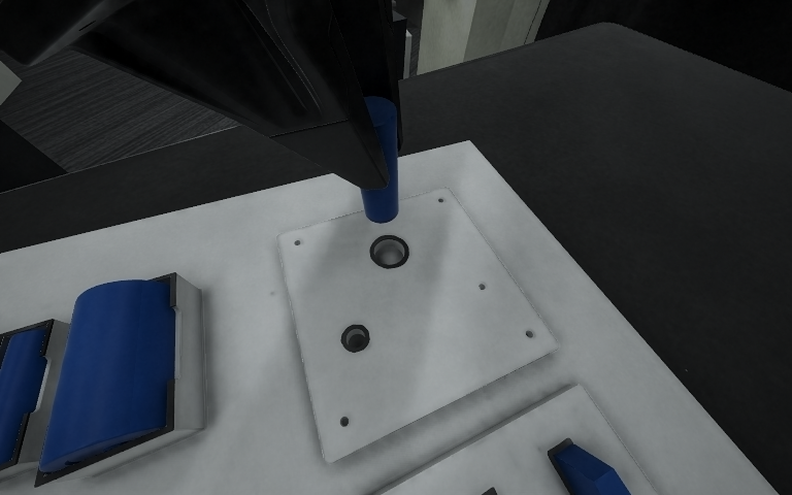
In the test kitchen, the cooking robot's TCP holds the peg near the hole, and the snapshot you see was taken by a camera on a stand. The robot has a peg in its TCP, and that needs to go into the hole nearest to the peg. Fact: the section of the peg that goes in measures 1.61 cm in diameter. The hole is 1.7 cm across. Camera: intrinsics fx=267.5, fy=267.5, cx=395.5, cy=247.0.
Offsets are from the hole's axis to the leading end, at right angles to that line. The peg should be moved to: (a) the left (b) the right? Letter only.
b
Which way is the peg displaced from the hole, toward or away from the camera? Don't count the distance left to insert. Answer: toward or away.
away
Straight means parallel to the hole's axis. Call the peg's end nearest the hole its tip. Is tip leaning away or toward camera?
away
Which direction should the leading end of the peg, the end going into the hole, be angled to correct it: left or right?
left
